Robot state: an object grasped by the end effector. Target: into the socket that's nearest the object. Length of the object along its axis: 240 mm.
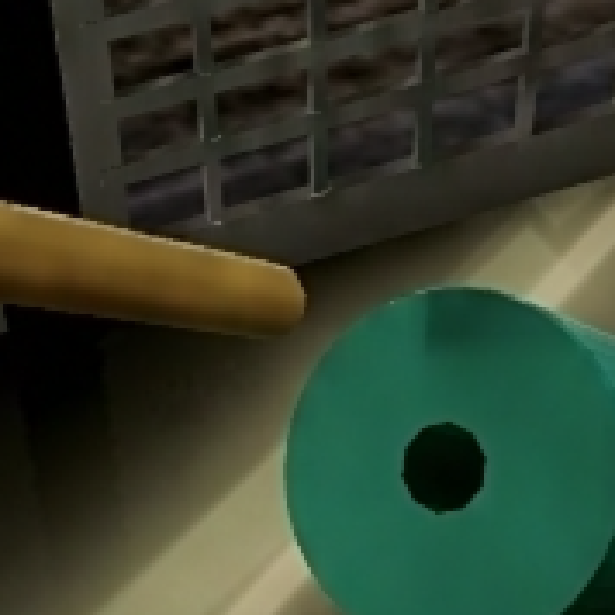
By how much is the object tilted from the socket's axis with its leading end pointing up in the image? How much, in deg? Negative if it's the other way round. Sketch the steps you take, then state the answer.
Leading end at (282, 303)
20 mm back along its center line: (74, 265)
If it were straight, that would be at (94, 241)
The difference has a component of 27.8 px down in the image
At about 18.14 px/mm, that's 27.8 / 18.14 = 1.5 mm
Its rear end leans asin(1.5 / 20) = 4° that way, so its leading end points up in the image
Answer: 4

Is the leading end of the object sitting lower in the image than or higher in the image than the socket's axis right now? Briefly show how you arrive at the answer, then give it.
Leading end at (282, 303), socket at (443, 467)
Gap along the axis ≈ 14.3 mm
Pushed straight in, it lands at (389, 338)
Its miss has a component of 109.8 px up in the image
Scale that way ≈ 14.77 px/mm
Offset = 109.8 / 14.77 = 7.4 mm
Answer: Higher

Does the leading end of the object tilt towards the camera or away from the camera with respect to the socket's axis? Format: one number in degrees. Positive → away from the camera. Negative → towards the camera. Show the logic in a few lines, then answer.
If it were straight, the object would be seen about 32° from end-on
It's seen about 35° from end-on
Its rear end leans 35 - 32 = 3° away from the camera, so its leading end points towards the camera
Answer: -3

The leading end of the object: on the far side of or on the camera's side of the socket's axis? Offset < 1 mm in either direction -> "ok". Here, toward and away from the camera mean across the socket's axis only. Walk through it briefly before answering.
Leading end at (282, 303), socket at (443, 467)
Gap along the axis ≈ 14.3 mm
Pushed straight in, it lands at (389, 338)
Its miss has a component of 85.6 px away from the camera
Scale that way ≈ 13.52 px/mm
Offset = 85.6 / 13.52 = 6.3 mm
Answer: Far side
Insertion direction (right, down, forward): [0.64, 0.21, 0.74]
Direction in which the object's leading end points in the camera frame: [0.69, 0.14, 0.71]
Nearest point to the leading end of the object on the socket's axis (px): (336, 443)
